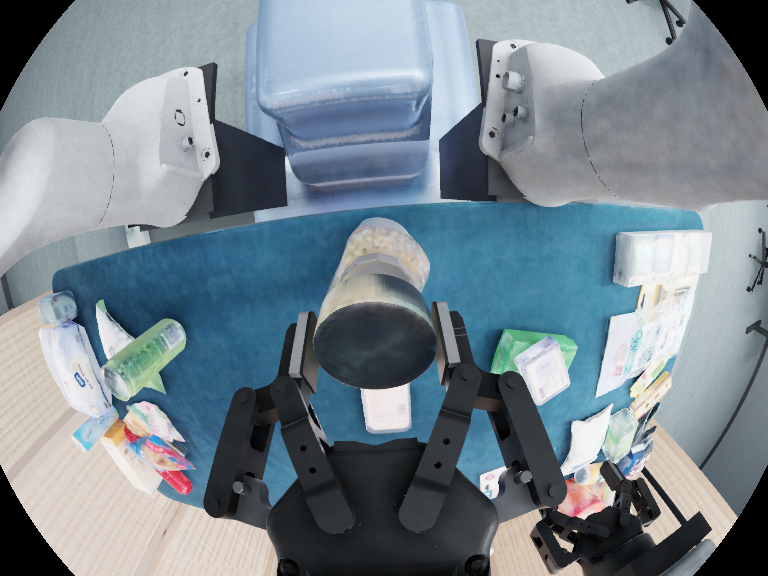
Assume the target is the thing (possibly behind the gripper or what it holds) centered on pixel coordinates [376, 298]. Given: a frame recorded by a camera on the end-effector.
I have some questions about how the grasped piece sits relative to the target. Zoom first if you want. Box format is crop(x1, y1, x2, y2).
crop(290, 220, 490, 420)
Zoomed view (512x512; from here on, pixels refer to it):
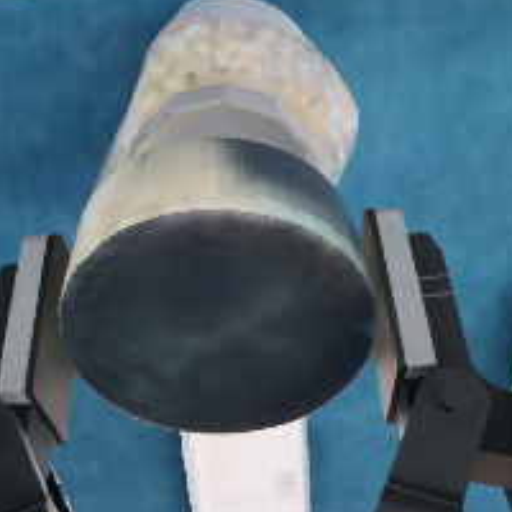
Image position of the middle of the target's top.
(221, 200)
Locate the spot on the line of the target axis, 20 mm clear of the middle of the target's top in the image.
(220, 229)
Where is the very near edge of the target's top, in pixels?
(225, 98)
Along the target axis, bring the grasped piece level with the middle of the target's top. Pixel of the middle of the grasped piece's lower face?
(219, 198)
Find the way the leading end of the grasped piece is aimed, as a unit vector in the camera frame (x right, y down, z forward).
[-0.03, -0.54, 0.84]
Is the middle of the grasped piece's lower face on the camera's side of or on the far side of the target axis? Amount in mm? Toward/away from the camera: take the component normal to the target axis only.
0.5 mm to the camera's side
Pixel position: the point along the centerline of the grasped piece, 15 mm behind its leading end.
(217, 307)
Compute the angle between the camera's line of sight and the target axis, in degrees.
20
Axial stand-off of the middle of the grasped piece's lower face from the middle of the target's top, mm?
38.4 mm
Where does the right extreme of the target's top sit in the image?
(324, 204)
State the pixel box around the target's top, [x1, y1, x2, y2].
[118, 99, 323, 292]
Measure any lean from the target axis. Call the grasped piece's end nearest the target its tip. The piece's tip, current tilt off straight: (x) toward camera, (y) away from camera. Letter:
x
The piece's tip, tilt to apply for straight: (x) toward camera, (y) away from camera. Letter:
y
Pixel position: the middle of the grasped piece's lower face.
(217, 259)
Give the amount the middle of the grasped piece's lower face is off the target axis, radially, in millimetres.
0.7
